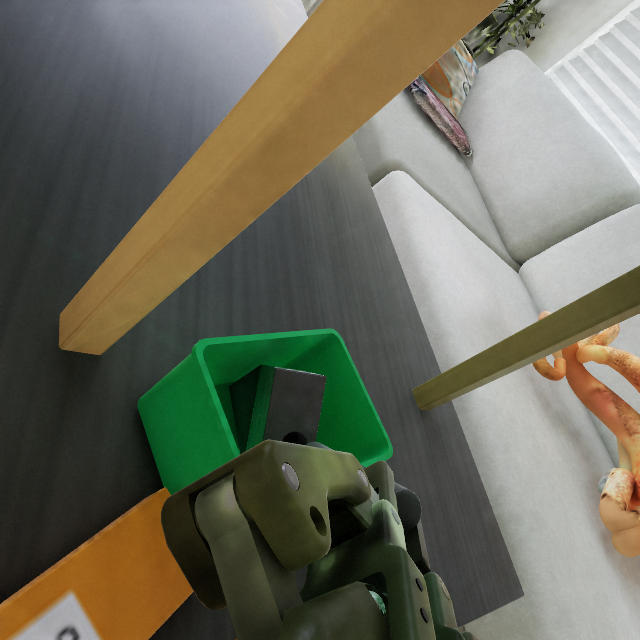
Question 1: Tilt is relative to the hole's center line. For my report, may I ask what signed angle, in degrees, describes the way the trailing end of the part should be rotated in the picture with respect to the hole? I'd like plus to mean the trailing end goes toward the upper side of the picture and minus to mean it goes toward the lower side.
-2°

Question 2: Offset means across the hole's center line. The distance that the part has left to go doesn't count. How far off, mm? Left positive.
-4 mm
